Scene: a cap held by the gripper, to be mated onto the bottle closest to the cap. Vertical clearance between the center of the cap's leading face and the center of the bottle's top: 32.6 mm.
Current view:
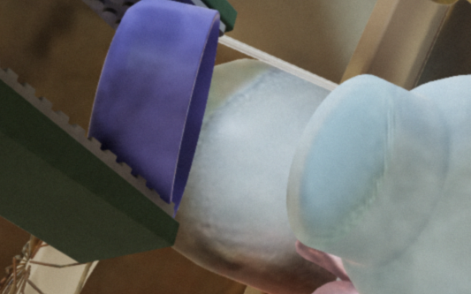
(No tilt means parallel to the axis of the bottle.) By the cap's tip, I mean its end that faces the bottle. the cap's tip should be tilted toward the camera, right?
no
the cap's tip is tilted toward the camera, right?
yes
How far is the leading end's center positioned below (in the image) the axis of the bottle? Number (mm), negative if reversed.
2
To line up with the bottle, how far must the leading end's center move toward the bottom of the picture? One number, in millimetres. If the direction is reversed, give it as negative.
-2
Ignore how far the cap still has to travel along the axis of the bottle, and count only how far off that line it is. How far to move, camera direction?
3 mm toward the camera.
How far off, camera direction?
3 mm too far from the camera.
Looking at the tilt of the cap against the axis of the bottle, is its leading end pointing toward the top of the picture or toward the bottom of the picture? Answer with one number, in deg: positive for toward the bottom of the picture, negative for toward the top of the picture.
-10
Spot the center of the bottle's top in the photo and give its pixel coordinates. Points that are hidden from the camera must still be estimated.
(339, 159)
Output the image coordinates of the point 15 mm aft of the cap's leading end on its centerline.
(119, 100)
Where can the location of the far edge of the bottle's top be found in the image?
(297, 143)
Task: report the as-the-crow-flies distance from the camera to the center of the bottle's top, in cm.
26.0 cm
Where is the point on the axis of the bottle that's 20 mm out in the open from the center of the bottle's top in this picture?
(259, 127)
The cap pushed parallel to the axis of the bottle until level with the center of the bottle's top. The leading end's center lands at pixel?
(329, 168)
